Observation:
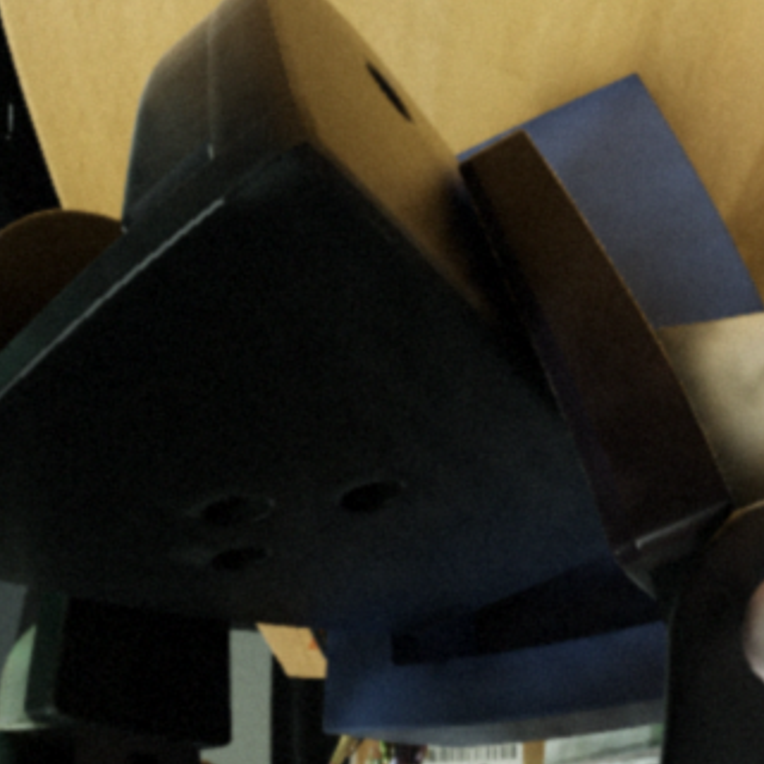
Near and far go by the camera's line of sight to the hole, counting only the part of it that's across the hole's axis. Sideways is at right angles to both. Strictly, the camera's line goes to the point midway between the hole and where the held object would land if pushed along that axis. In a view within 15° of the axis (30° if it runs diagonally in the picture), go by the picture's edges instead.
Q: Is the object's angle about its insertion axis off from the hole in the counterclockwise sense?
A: Yes.
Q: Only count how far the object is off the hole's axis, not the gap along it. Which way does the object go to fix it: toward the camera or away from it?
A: Toward the camera, 6.2 mm.
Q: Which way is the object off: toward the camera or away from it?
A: Away from the camera, 6.2 mm.
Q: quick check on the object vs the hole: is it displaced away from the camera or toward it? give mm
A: away from the camera, 6.2 mm
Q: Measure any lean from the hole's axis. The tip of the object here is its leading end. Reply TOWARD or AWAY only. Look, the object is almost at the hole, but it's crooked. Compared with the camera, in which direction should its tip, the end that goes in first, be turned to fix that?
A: TOWARD
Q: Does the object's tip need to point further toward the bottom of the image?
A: Yes
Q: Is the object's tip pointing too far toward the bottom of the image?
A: No
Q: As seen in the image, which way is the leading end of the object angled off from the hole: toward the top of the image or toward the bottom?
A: top
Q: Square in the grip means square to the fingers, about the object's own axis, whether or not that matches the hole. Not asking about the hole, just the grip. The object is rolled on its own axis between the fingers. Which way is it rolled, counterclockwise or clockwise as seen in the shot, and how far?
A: Counterclockwise, 3°
